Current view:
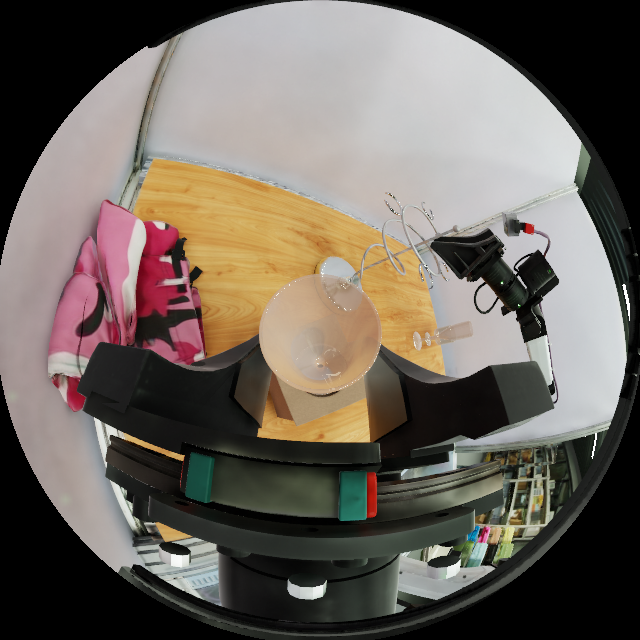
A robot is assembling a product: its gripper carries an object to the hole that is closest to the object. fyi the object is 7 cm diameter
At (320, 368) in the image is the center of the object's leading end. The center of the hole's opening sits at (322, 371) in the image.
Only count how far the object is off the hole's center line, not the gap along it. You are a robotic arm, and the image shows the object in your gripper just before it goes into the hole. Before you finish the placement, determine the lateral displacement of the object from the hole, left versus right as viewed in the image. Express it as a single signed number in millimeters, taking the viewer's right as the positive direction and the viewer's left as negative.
-2.2 mm

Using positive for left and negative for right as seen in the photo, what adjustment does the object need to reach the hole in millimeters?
-2.2 mm
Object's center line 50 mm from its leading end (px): (320, 365)
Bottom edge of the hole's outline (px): (322, 397)
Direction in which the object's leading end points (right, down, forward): [0.00, 0.30, 0.96]

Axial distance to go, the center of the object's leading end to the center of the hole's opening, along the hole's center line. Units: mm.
Can't tell exactly when looking along the axis: about 0 to 19 mm. A look from the side would settle it.
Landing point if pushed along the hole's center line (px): (320, 368)
